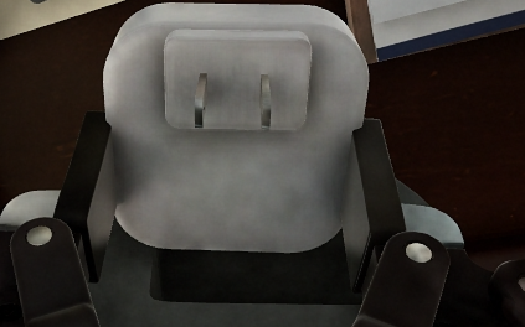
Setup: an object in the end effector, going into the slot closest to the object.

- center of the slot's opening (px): (267, 268)
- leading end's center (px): (226, 231)
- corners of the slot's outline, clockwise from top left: (156, 233), (379, 237), (393, 308), (147, 301)
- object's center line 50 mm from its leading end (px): (234, 55)
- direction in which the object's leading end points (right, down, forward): [0.00, 0.82, 0.58]
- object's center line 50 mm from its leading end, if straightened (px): (227, 77)
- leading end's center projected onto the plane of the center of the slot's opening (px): (226, 239)
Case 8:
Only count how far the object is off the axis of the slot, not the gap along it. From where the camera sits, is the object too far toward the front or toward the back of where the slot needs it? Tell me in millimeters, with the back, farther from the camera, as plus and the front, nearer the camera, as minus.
+9.6 mm
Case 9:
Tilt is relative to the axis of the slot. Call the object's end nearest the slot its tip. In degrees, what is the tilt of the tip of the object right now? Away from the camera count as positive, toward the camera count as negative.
-11.9°
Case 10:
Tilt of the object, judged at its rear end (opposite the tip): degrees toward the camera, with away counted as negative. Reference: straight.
-11.9°
